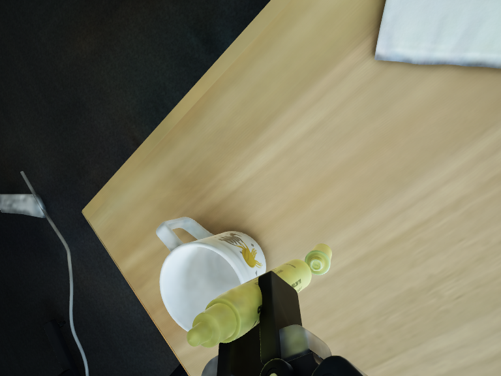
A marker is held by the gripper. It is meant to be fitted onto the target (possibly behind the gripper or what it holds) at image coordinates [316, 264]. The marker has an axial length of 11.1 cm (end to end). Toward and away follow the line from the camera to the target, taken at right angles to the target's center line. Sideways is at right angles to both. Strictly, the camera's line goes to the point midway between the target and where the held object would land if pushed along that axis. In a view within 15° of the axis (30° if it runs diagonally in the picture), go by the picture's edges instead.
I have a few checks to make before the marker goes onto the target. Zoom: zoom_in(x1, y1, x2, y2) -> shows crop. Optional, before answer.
zoom_in(260, 210, 360, 310)
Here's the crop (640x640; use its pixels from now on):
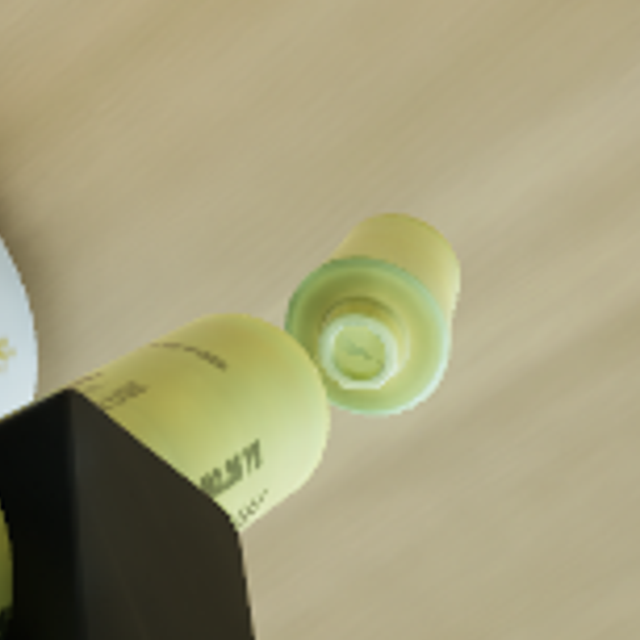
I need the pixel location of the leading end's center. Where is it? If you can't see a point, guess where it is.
(241, 405)
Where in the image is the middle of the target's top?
(360, 347)
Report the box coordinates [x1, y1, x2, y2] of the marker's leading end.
[152, 311, 333, 500]
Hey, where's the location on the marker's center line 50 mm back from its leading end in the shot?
(38, 530)
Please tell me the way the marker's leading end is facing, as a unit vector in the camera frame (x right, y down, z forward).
[0.44, 0.06, 0.90]
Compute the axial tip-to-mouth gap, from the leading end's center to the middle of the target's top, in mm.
34.0 mm
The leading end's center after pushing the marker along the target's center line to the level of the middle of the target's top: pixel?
(308, 296)
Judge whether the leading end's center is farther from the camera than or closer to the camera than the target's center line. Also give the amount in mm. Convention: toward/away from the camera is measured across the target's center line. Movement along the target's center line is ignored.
closer, 2.1 mm
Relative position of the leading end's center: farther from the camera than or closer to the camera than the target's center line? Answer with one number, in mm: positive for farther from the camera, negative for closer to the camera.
-2.1
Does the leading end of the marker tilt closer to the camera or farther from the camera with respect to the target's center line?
farther
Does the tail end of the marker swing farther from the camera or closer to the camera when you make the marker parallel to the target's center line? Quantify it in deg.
farther, 6.3°
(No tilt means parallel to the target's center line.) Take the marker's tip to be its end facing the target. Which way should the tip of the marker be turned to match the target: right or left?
Left
